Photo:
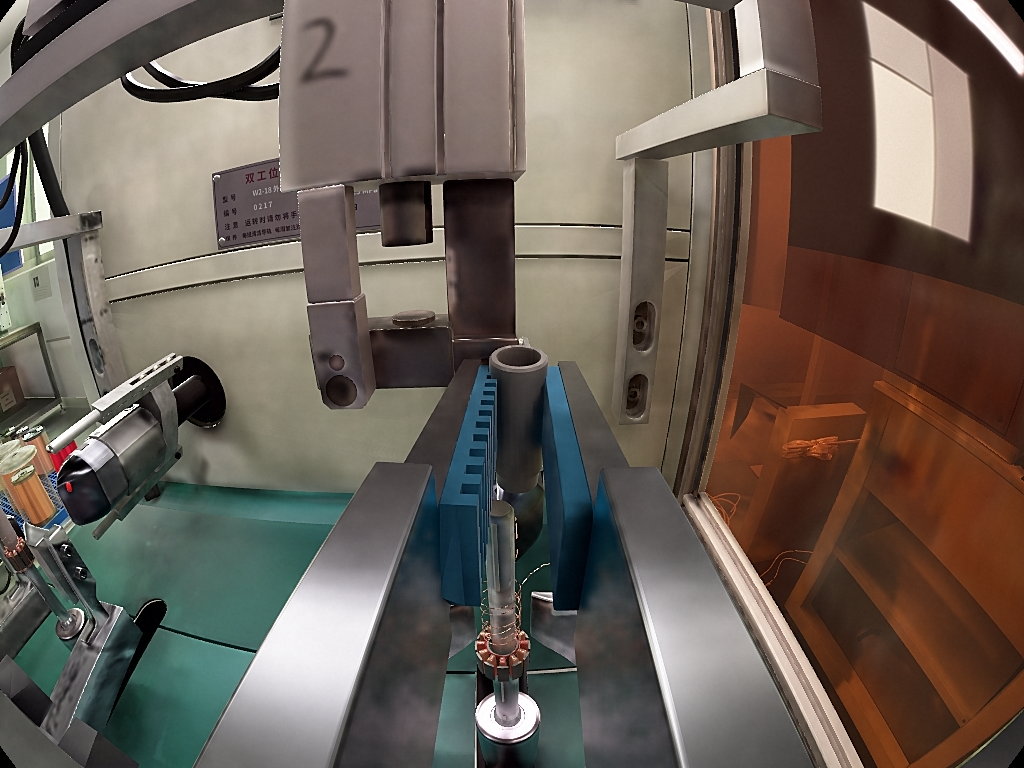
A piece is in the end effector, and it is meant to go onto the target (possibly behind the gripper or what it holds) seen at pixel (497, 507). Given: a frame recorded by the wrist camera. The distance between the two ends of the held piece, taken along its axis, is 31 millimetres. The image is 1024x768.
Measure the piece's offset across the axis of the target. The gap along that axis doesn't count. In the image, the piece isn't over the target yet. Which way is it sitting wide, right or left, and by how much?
Right, 4.5 mm
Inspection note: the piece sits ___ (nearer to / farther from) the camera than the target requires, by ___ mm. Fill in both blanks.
Farther from, 1.5 mm
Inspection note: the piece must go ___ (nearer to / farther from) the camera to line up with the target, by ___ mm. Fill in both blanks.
Nearer to, 1.5 mm
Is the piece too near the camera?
No
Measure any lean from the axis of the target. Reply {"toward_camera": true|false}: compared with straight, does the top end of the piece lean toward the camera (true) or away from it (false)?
{"toward_camera": true}
